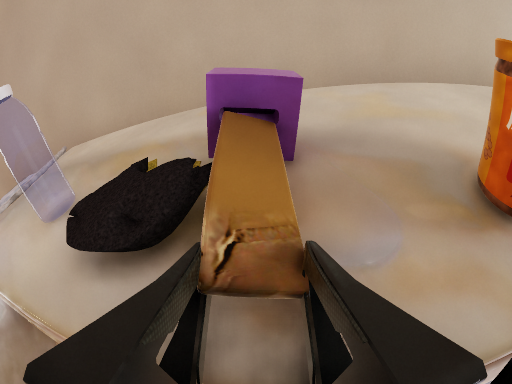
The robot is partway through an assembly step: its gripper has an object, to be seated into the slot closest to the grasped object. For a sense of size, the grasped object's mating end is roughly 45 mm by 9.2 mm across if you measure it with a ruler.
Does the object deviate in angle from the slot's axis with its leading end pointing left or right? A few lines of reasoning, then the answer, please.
Leading end at (249, 120)
50 mm back along its center line: (250, 152)
If it were straight, that would be at (248, 144)
The difference has a component of 2.6 px right
At about 1.54 px/mm, that's 2.6 / 1.54 = 1.7 mm
Its back end leans asin(1.7 / 50) = 2° that way, so its leading end points left
Answer: Left

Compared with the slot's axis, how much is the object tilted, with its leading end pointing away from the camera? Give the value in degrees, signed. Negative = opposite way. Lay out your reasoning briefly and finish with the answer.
Leading end at (249, 120)
50 mm back along its center line: (250, 152)
If it were straight, that would be at (248, 144)
The difference has a component of 8.3 px away from the camera
At about 1.39 px/mm, that's 8.3 / 1.39 = 6.0 mm
Its back end leans asin(6.0 / 50) = 7° that way, so its leading end points towards the camera
Answer: -7

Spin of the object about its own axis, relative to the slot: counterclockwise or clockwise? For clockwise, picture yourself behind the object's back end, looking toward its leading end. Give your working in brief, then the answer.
Across its leading end, its midline runs from (223, 114) to (273, 126)
Matched to the slot, that would run from (222, 119) to (275, 120)
So it's rolled about 14° clockwise
Answer: Clockwise

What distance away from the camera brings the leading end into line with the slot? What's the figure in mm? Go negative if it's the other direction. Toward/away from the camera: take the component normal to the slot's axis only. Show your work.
Leading end at (249, 120), slot at (249, 116)
Gap along the axis ≈ 2.2 mm
Pushed straight in, it lands at (249, 119)
Its miss has a component of 3.3 px away from the camera
Scale that way ≈ 1.13 px/mm
Offset = 3.3 / 1.13 = 2.9 mm
Answer: -2.9

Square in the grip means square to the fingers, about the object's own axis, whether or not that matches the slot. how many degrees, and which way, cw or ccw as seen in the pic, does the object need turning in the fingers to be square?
17° ccw
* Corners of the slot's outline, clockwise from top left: (219, 107), (279, 109), (278, 125), (219, 123)
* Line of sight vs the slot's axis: 17 deg
